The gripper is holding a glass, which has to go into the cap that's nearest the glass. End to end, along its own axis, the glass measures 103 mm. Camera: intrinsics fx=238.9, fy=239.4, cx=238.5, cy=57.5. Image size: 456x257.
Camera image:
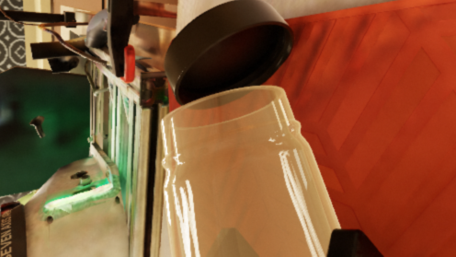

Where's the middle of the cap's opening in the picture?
(239, 71)
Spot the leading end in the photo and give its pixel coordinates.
(225, 110)
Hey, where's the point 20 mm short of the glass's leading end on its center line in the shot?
(239, 169)
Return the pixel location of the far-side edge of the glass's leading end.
(235, 119)
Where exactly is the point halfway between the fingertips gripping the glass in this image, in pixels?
(296, 242)
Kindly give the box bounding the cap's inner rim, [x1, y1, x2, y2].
[178, 24, 292, 108]
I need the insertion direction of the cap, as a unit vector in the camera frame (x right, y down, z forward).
[-0.47, -0.74, 0.48]
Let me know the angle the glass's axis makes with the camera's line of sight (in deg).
77
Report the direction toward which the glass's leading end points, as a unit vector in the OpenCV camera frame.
[-0.26, -0.87, 0.41]
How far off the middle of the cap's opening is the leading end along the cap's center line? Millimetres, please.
9.3 mm
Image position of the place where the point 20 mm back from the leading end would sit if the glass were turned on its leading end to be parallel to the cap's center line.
(252, 163)
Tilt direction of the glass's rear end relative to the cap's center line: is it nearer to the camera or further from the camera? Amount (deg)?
5° further
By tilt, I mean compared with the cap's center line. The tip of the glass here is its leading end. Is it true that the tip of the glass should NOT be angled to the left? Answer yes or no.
no
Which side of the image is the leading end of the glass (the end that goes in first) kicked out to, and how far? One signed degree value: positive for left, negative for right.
-14°
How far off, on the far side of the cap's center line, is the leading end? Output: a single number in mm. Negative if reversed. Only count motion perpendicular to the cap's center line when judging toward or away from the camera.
2.6
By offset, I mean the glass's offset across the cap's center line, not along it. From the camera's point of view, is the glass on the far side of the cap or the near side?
The far side
